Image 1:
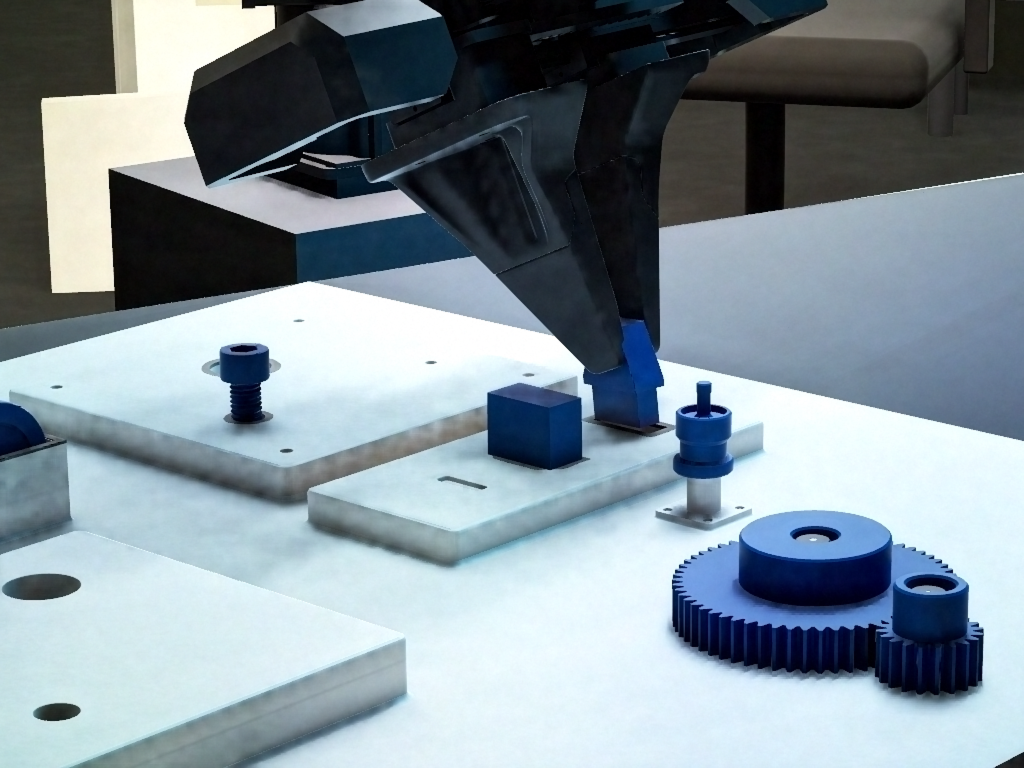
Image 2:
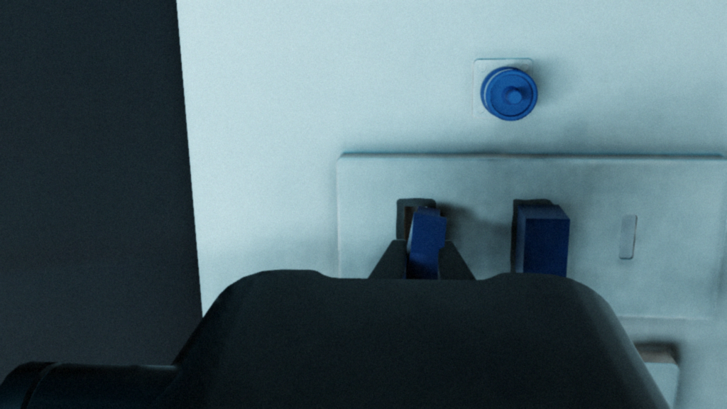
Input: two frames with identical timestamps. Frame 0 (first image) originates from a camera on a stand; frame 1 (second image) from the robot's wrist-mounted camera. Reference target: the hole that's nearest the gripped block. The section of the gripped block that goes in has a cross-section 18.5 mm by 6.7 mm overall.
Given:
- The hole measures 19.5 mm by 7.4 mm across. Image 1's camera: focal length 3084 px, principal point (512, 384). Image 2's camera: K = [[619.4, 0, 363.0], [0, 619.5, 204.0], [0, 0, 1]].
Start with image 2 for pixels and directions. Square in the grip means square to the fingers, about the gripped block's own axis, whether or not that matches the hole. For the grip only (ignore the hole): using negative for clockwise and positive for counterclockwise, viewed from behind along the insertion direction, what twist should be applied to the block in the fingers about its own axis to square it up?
11°

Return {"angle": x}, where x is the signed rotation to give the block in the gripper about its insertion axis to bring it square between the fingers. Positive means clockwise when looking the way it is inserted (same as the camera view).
{"angle": -11}

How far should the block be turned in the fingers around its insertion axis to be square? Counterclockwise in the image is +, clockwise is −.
11°

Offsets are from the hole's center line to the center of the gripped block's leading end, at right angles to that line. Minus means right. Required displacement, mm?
2 mm

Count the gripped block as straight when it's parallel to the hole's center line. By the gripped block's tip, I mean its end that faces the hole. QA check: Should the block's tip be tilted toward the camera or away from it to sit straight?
The tip should be tilted 5° away from the camera.

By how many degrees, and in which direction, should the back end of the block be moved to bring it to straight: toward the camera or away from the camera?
5°, toward the camera

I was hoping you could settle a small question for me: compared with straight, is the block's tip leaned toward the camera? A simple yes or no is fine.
Yes

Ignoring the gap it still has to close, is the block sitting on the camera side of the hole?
Yes

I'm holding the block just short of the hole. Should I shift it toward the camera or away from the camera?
I should shift it away from the camera.

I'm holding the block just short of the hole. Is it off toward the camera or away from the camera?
It's off toward the camera.

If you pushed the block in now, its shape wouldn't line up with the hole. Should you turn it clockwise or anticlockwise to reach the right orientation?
Turn it anticlockwise.

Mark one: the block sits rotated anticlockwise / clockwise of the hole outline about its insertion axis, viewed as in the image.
clockwise

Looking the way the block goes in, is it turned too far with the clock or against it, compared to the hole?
With it
